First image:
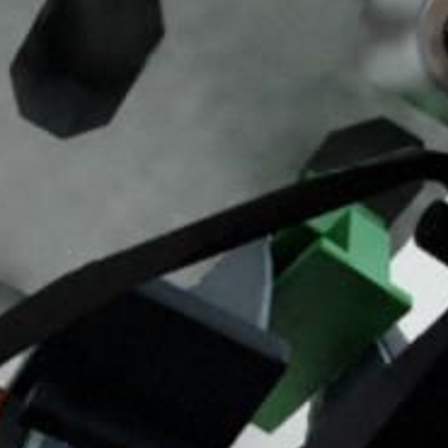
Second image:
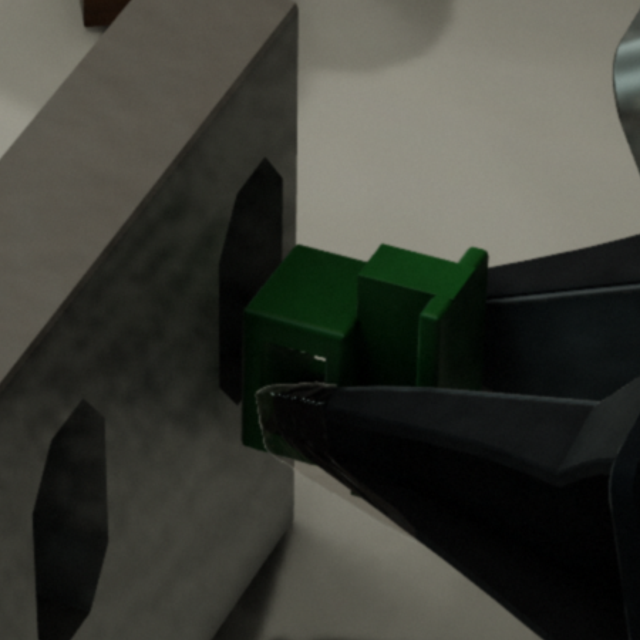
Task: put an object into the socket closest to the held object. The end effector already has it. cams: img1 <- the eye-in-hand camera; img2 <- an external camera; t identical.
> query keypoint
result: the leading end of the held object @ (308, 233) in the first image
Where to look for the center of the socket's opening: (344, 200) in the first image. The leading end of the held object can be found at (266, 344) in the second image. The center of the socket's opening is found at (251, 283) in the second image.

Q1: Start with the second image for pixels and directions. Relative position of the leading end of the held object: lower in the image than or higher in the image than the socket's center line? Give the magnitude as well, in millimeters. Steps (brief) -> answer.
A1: Leading end at (266, 344), socket at (251, 283)
Gap along the axis ≈ 4.3 mm
Pushed straight in, it lands at (242, 336)
Its miss has a component of 53.2 px down in the image
Scale that way ≈ 6.13 px/mm
Offset = 53.2 / 6.13 = 8.7 mm
=> lower, 8.7 mm
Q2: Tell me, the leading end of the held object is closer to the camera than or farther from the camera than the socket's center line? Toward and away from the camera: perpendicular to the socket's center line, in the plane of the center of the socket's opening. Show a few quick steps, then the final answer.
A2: The second image: leading end at (266, 344), socket at (251, 283)
The first image: leading end at (308, 233), socket at (344, 200)
Let g be the gap along the axis, d the offset away from the second image's camera, and s the offset downward in the second image
s ≈ 8.7 mm
In the second image it looks 5.4 mm out along the axis: 0.95 g + 0.33 d = 5.4
In the first image it looks 8.1 mm out along the axis: 0.6 g + 0.75 d + 0.27 s = 8.1
Solving: g = 4.2 mm, d = 4.3 mm
=> farther
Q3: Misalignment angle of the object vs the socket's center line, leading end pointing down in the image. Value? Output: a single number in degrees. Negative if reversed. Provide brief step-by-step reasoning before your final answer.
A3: Leading end at (266, 344)
20 mm back along its center line: (379, 374)
If it were straight, that would be at (378, 379)
The difference has a component of 5.8 px up in the image
At about 6.18 px/mm, that's 5.8 / 6.18 = 0.9 mm
Its tail end leans asin(0.9 / 20) = 3° that way, so its leading end points down in the image
=> 3
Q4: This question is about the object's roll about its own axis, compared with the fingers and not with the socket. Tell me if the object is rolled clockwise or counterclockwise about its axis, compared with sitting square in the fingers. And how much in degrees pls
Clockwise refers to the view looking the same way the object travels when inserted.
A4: clockwise, 7 deg
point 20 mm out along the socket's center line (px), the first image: (335, 261)
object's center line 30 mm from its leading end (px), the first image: (295, 332)
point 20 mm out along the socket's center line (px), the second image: (362, 318)
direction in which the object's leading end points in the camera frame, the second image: [-0.91, -0.24, 0.33]
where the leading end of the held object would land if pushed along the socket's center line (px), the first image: (310, 220)
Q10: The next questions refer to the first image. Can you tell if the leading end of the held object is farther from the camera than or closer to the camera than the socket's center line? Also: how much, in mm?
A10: farther, 7.0 mm
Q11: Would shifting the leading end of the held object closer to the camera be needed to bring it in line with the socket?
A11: yes
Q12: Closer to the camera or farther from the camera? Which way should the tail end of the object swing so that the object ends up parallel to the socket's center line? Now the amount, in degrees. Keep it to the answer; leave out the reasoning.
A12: farther, 1 deg
